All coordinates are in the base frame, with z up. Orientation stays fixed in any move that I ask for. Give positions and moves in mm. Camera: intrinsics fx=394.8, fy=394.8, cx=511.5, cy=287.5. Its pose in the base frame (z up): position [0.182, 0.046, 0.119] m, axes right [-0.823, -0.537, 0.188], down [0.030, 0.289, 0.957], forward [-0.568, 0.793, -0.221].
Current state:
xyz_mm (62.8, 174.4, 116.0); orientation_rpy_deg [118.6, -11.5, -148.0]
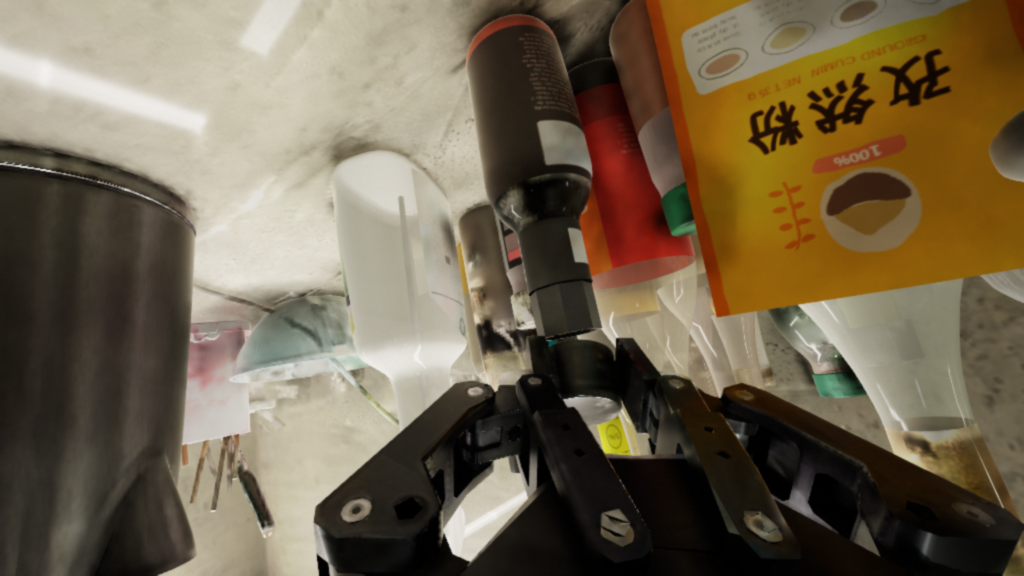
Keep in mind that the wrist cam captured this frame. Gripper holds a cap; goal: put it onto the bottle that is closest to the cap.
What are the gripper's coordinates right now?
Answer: (62.8, 174.4, 116.0)
